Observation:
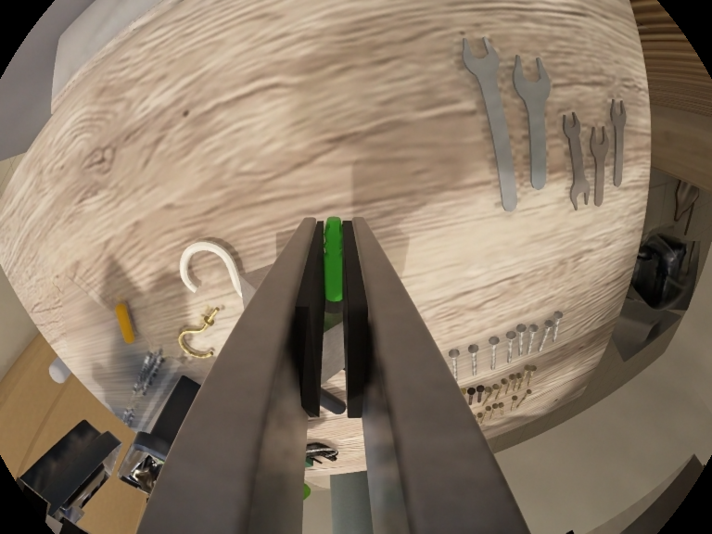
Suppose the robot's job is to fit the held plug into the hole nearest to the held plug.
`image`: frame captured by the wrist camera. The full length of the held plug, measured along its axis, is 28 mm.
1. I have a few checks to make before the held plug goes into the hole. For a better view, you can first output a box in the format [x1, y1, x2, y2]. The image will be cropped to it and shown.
[280, 210, 400, 330]
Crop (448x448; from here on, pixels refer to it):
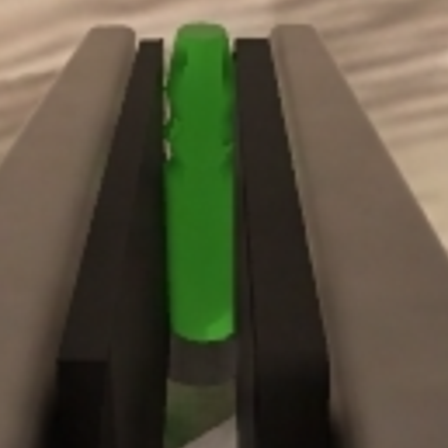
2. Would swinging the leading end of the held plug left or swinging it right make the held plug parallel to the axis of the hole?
left
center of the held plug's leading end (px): (205, 319)
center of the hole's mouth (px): (199, 356)
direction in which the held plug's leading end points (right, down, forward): [-0.03, 0.87, 0.50]
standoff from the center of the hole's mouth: 4 mm
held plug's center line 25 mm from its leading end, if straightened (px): (223, 64)
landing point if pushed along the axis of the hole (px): (203, 356)
